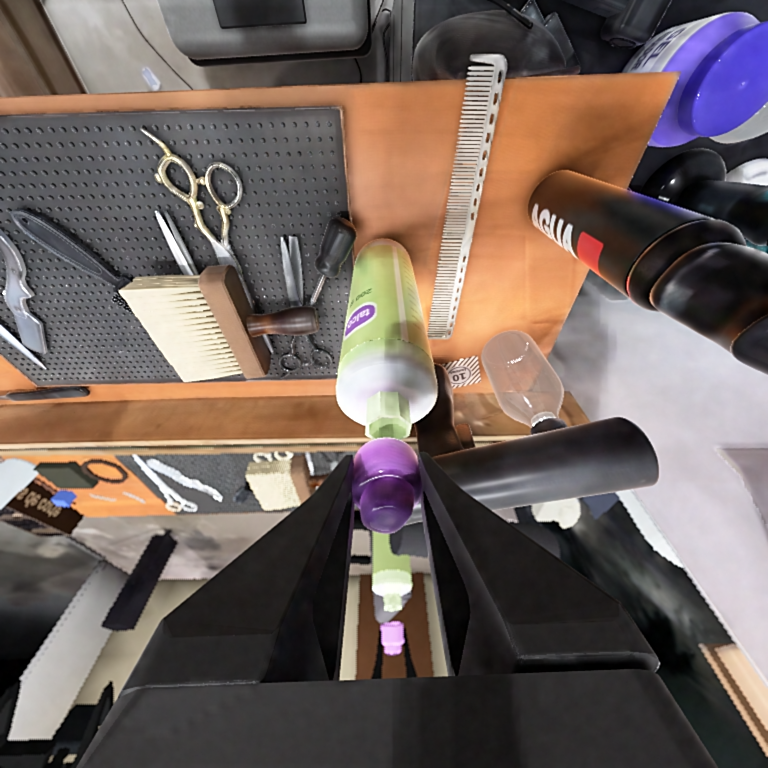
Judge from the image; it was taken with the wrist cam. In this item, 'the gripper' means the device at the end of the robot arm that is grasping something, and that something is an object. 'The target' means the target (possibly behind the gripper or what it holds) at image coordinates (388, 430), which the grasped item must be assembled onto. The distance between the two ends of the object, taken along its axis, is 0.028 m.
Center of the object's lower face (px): [385, 462]
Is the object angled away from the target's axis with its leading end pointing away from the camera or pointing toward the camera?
Away
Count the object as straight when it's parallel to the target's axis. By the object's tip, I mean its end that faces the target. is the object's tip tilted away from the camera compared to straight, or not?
yes
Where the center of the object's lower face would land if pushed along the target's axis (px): [384, 432]
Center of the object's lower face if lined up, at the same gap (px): [389, 460]
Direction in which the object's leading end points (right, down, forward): [-0.03, -0.45, 0.89]
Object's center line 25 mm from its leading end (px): [388, 511]
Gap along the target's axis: 15.9 mm
